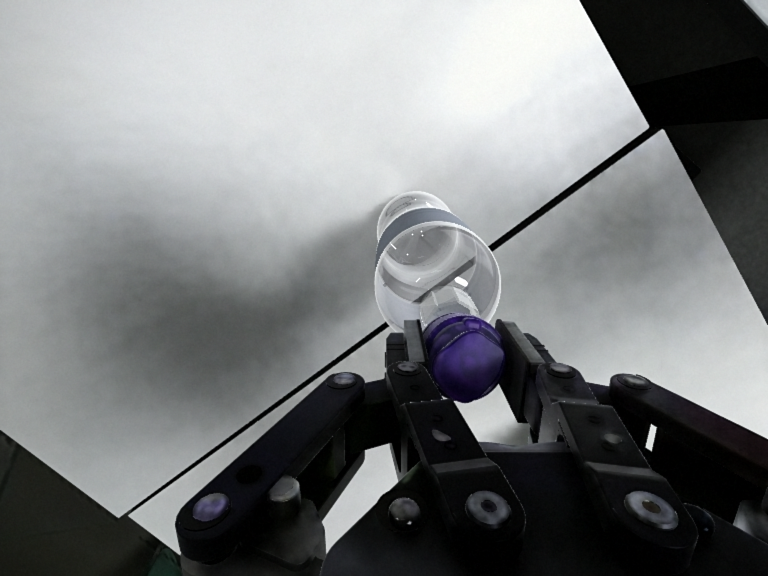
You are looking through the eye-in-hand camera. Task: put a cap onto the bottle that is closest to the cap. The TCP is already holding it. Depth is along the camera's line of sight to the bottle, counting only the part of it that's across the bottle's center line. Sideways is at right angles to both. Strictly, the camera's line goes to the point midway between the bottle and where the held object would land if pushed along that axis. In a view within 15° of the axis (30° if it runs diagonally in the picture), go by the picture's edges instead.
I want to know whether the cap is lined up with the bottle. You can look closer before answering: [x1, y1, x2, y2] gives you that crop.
[300, 250, 480, 430]
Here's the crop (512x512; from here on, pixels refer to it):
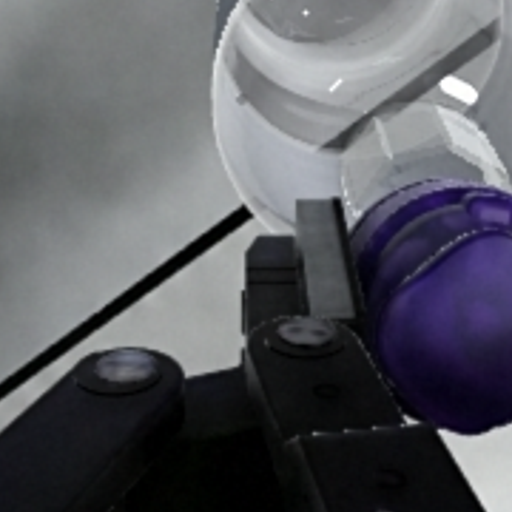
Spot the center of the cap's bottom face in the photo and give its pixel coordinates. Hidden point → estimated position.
(445, 291)
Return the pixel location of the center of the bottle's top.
(433, 221)
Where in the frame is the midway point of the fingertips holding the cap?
(444, 264)
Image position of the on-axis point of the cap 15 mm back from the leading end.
(465, 310)
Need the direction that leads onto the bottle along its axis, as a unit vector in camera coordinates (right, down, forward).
[-0.01, -0.33, 0.94]
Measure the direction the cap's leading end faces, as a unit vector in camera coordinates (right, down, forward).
[0.01, 0.00, 1.00]
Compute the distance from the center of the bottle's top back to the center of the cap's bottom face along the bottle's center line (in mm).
21
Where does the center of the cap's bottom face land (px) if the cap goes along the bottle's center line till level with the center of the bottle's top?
(422, 226)
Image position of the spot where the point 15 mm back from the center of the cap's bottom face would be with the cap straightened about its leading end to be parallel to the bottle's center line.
(465, 347)
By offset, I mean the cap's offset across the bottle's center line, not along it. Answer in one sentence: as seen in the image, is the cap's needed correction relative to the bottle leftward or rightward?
Its needed correction is rightward.
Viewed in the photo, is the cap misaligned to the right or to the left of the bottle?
Left
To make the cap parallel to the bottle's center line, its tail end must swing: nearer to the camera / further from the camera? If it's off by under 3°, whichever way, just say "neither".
Further
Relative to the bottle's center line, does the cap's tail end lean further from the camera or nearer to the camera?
Nearer
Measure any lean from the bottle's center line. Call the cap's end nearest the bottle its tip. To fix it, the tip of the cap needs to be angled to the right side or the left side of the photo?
It needs to be angled to the right side.
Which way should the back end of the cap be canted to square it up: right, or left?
It should be canted left.
